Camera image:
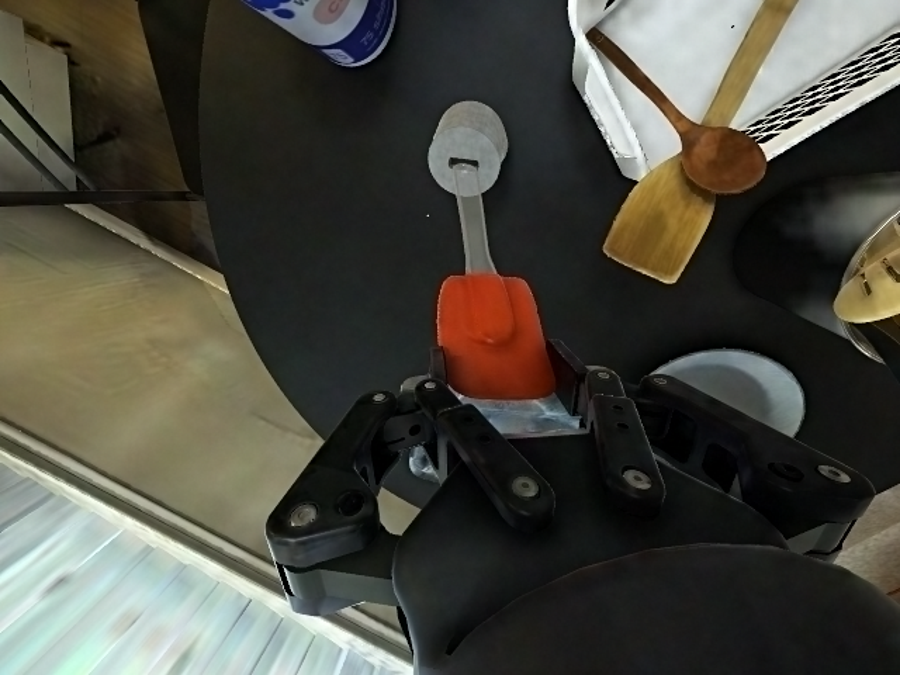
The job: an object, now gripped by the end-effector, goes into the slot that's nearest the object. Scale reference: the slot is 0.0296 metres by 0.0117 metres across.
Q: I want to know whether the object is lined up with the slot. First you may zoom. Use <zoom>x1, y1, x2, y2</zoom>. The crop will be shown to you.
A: <zoom>370, 110, 520, 260</zoom>
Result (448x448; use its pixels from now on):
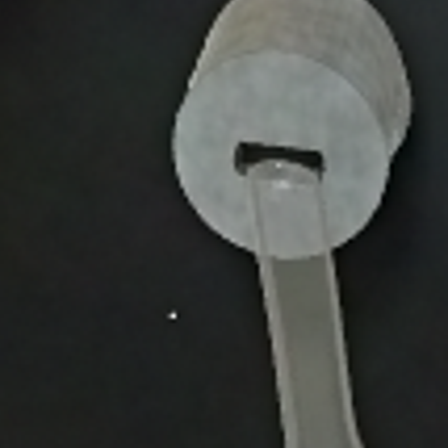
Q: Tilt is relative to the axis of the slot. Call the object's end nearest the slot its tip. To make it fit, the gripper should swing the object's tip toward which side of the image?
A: Right
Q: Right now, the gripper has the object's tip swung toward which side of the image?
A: Left
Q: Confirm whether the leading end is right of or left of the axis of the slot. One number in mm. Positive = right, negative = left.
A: 0.1
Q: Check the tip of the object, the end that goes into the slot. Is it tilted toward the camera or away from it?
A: Away from it
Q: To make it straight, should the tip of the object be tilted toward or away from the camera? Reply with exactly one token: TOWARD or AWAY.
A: TOWARD
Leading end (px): (278, 166)
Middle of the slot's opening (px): (278, 164)
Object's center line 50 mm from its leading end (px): (292, 240)
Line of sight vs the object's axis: 22.5°
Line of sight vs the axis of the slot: 33.6°
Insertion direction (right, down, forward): [0.19, -0.85, 0.48]
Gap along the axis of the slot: 1.5 mm
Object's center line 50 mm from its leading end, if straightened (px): (249, 268)
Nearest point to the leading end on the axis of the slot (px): (278, 166)
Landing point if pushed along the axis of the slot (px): (279, 164)
